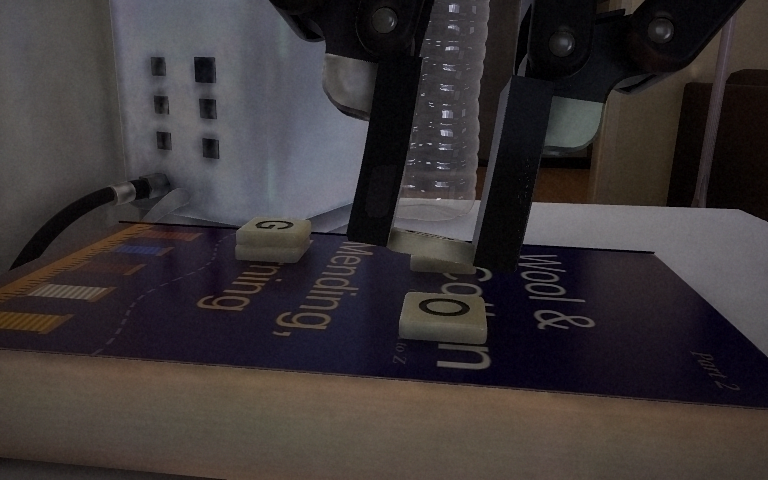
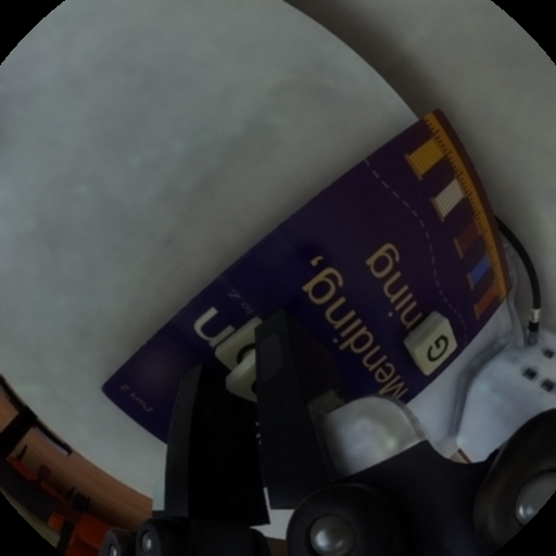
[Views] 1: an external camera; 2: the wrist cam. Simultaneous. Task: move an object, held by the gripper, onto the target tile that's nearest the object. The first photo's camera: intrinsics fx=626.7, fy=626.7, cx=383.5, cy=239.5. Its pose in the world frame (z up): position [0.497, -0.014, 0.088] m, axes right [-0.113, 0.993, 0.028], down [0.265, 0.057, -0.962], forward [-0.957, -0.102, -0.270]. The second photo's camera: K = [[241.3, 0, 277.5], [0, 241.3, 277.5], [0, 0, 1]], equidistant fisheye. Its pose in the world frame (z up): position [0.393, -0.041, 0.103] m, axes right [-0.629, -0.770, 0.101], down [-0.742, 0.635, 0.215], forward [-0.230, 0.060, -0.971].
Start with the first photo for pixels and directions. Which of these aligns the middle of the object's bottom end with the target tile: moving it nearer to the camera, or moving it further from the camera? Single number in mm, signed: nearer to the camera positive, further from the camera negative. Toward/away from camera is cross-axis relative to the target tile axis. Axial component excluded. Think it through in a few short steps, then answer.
The first photo: leading end at (425, 253), target tile at (443, 307)
The second photo: leading end at (270, 373), target tile at (254, 357)
Let g be the gap along the axis, d the offset away from the first photo's camera, and s the offset to the right in the first photo
s ≈ -4.7 mm
In the first photo it looks 11.8 mm out along the axis: 0.93 g + 0.37 d + 0.01 s = 11.8
In the second photo it looks 4.5 mm across the axis (right is positive): 0.66 d - 0.75 s = 4.5
Solving: g = 12.2 mm, d = 1.5 mm
Answer: 1.5
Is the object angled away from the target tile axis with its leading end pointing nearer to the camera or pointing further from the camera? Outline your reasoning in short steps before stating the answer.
If it were straight, the object would be seen about 73° from end-on
It's seen about 86° from end-on
Its back end leans 86 - 73 = 13° further from the camera, so its leading end points nearer to the camera
Answer: Nearer
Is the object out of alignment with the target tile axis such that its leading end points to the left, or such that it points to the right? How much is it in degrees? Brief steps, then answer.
Leading end at (425, 253)
10 mm back along its center line: (434, 210)
If it were straight, that would be at (428, 211)
The difference has a component of 6.3 px to the right
At about 4.45 px/mm, that's 6.3 / 4.45 = 1.4 mm
Its back end leans asin(1.4 / 10) = 8° that way, so its leading end points to the left
Answer: Left, 8 degrees
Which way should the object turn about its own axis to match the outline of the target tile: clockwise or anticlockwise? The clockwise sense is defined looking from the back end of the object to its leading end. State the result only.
Clockwise
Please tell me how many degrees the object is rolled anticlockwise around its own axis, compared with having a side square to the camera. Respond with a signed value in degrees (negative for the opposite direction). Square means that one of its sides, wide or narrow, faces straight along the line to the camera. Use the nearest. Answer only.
12
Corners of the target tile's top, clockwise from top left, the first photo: (405, 289), (484, 295), (488, 326), (398, 320)
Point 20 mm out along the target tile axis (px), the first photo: (448, 222)
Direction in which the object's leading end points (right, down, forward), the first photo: [-0.19, 0.98, 0.06]
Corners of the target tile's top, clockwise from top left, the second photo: (212, 354), (256, 319), (295, 359), (251, 390)
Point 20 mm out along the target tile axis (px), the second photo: (255, 397)
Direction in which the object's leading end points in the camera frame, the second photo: [-0.13, -0.46, 0.88]
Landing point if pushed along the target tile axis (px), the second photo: (267, 352)
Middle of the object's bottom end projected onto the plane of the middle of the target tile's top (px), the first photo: (423, 303)
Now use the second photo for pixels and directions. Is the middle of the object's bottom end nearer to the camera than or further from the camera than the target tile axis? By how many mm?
Nearer, 1.8 mm
